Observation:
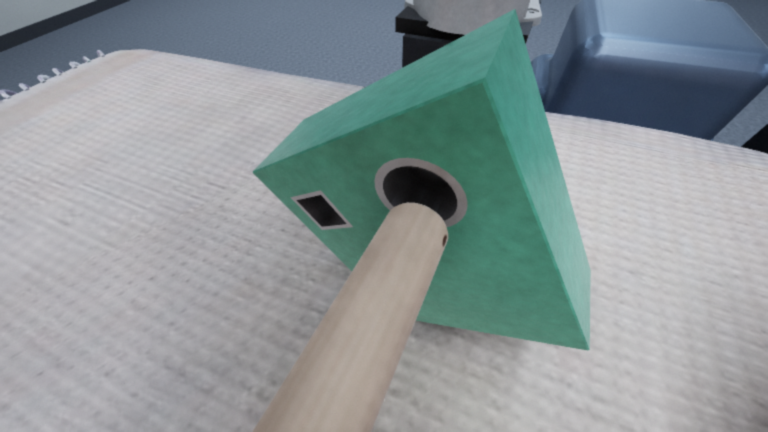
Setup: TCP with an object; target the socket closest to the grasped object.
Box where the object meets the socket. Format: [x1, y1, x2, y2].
[200, 12, 620, 432]
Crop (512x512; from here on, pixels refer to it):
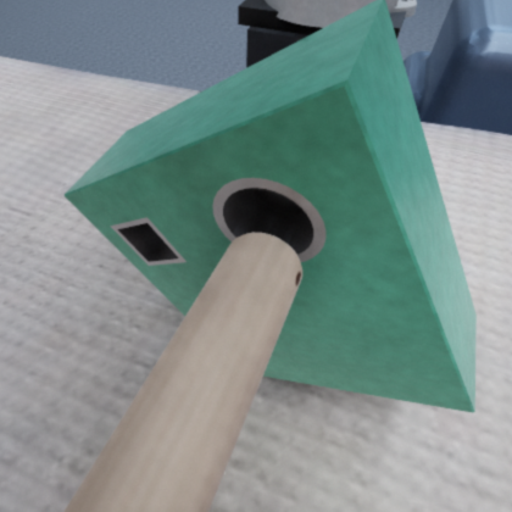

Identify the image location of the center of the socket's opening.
(266, 225)

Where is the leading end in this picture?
(267, 257)

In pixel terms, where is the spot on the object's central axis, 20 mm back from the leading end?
(230, 331)

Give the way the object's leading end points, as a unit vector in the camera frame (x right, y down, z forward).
[0.42, -0.66, 0.62]

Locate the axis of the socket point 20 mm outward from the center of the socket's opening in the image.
(232, 295)

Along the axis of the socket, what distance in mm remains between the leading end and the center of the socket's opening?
7.3 mm

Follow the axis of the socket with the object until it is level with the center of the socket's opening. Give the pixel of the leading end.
(277, 234)

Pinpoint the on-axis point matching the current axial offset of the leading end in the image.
(255, 248)

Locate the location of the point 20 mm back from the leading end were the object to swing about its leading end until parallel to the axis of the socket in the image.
(232, 337)

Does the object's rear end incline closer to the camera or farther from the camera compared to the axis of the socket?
Closer

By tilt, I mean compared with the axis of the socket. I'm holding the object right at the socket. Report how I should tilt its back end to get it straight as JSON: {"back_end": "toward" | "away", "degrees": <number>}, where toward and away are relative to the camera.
{"back_end": "away", "degrees": 5.1}

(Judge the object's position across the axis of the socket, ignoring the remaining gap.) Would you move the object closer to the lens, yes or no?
Yes

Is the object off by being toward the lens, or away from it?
Away from the lens, 1.3 mm.

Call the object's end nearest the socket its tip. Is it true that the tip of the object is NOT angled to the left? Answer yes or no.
yes

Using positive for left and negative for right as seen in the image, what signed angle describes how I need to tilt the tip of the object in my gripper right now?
2.3°
